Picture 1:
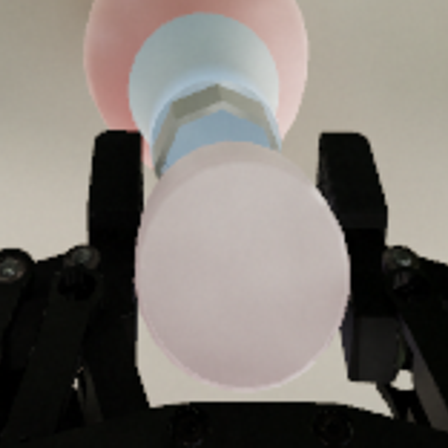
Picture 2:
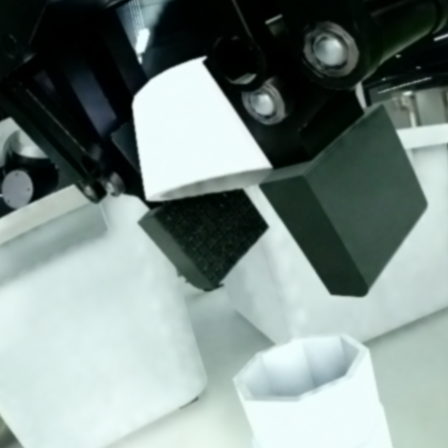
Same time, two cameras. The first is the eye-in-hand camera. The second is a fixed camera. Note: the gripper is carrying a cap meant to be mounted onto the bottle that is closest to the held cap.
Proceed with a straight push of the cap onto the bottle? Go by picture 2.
Not yet. Swing the cap's back end 6° left and 6° closer to the camera, pivoting on its leading end. Then guide it straight on.
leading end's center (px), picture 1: (235, 244)
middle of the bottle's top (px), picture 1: (220, 170)
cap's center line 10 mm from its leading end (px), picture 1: (239, 262)
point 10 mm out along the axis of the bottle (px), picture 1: (224, 189)
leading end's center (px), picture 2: (244, 180)
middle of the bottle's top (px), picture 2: (298, 363)
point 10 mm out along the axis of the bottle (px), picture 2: (283, 311)
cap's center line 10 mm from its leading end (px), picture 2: (236, 118)
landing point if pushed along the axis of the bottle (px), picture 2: (296, 364)
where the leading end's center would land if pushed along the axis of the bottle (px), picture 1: (219, 172)
